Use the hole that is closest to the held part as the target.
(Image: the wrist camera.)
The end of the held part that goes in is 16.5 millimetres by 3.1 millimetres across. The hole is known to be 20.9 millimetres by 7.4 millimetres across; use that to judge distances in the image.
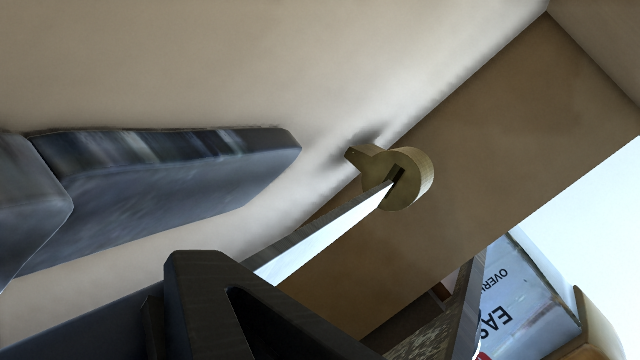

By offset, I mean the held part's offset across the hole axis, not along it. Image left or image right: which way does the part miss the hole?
Image right

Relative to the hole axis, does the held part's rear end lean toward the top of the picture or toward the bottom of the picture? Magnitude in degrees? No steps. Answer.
1° down
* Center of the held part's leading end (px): (382, 193)
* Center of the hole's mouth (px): (390, 181)
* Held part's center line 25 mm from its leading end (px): (370, 201)
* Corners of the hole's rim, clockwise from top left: (394, 162), (405, 169), (386, 199), (375, 192)
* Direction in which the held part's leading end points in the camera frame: [0.33, -0.12, 0.94]
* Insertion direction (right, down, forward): [0.33, -0.10, 0.94]
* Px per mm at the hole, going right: 1.7
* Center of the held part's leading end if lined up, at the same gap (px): (367, 192)
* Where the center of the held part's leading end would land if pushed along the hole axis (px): (403, 182)
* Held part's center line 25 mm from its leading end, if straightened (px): (370, 200)
